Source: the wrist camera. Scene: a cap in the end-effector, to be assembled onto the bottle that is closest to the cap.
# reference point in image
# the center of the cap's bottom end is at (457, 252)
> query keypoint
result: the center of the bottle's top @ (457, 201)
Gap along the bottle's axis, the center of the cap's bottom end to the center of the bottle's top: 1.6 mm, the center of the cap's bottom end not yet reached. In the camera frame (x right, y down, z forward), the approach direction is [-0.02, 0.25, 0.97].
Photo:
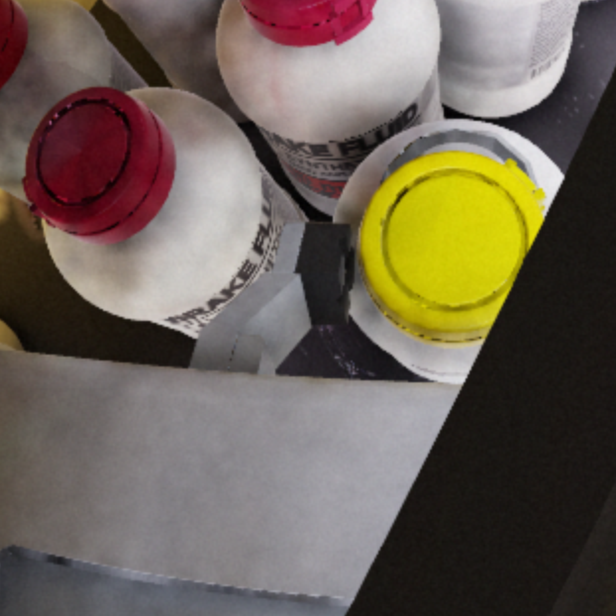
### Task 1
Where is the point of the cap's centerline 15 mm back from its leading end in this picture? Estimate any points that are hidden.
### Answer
(457, 237)
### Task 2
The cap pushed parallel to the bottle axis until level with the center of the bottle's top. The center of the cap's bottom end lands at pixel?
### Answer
(457, 253)
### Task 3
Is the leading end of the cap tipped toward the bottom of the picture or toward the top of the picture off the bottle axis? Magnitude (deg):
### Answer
0°
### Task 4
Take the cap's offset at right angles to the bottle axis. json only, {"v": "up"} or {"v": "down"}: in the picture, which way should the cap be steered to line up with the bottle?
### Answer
{"v": "up"}
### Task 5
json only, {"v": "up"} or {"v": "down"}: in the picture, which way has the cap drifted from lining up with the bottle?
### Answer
{"v": "down"}
